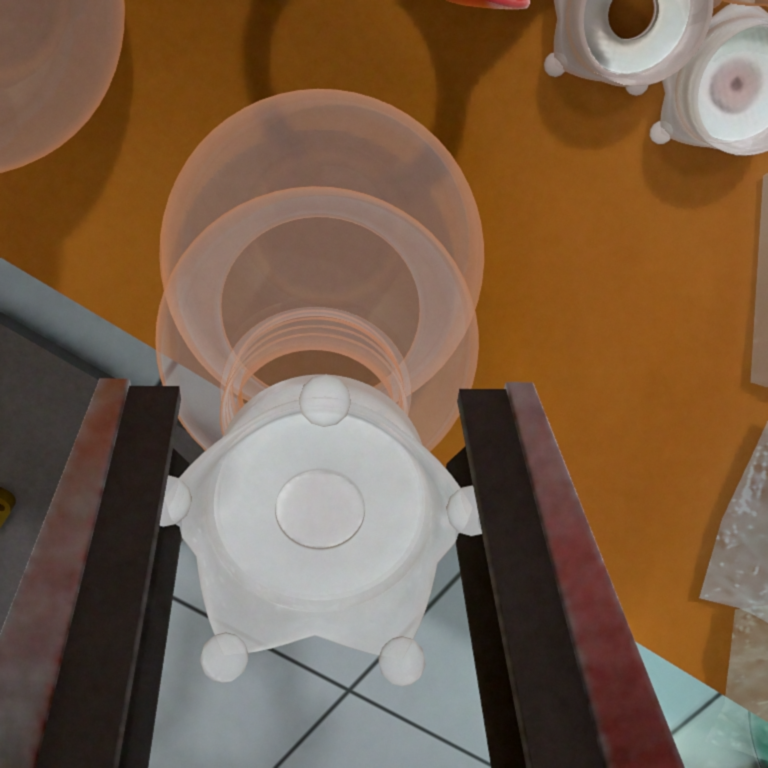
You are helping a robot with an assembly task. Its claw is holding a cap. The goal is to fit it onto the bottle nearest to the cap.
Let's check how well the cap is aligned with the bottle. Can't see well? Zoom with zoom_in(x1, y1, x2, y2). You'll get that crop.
zoom_in(140, 240, 610, 710)
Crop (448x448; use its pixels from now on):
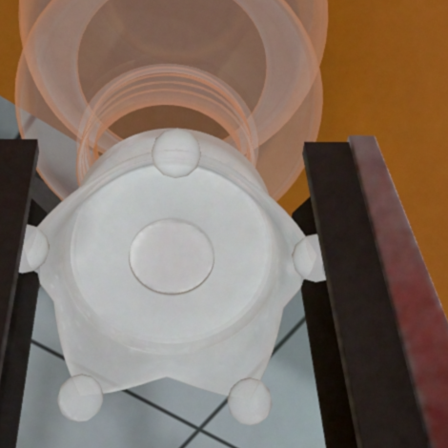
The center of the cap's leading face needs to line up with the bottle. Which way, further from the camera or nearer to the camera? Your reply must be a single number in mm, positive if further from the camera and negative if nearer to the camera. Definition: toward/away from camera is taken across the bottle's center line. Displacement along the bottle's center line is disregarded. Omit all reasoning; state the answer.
-2
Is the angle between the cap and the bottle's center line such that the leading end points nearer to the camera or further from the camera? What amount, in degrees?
Further, 9°
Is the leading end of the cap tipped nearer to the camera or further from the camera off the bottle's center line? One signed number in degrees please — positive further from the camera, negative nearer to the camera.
9
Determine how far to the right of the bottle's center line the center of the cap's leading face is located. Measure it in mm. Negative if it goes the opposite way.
2
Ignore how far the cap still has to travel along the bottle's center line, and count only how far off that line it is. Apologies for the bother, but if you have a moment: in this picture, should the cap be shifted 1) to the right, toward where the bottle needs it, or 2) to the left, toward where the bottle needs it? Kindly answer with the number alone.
2
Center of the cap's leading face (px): x=173, y=223
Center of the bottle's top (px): x=165, y=175
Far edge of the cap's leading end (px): x=168, y=312
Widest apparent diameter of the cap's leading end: 201 px
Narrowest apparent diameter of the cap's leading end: 184 px
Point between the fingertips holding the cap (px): x=172, y=177
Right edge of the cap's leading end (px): x=272, y=227
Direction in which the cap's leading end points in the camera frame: [-0.05, -0.30, 0.95]
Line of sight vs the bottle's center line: 29°
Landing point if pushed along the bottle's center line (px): x=174, y=183
